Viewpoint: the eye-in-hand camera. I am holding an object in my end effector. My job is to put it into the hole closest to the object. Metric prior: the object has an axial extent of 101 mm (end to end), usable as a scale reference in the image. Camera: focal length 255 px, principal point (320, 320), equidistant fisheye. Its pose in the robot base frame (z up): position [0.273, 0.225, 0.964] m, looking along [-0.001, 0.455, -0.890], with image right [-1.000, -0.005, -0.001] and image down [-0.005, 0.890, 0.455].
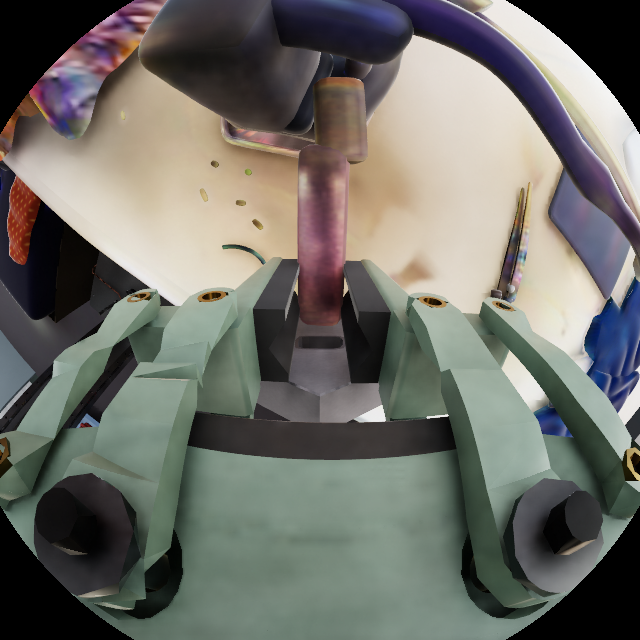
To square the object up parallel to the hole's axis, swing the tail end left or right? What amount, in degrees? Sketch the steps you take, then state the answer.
Leading end at (321, 323)
50 mm back along its center line: (323, 202)
If it were straight, that would be at (322, 202)
The difference has a component of 1.0 px right
At about 2.74 px/mm, that's 1.0 / 2.74 = 0.4 mm
Its tail end leans asin(0.4 / 50) = 0° that way
=> 0°
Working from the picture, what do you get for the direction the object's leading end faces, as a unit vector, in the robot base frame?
[0.01, 1.00, -0.01]
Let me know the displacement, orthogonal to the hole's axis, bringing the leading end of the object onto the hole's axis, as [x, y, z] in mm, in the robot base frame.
[0.3, 0.0, 4.9]
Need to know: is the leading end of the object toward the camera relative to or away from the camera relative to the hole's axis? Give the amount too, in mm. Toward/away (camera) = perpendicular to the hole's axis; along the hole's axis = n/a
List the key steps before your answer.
Leading end at (321, 323), hole at (320, 342)
Gap along the axis ≈ 6.3 mm
Pushed straight in, it lands at (321, 336)
Its miss has a component of 5.9 px away from the camera
Scale that way ≈ 1.2 px/mm
Offset = 5.9 / 1.2 = 4.9 mm
=> 4.9 mm away
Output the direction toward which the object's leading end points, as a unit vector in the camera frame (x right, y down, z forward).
[-0.01, 0.89, 0.46]
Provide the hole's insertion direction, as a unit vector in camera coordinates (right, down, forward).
[0.00, 0.89, 0.46]
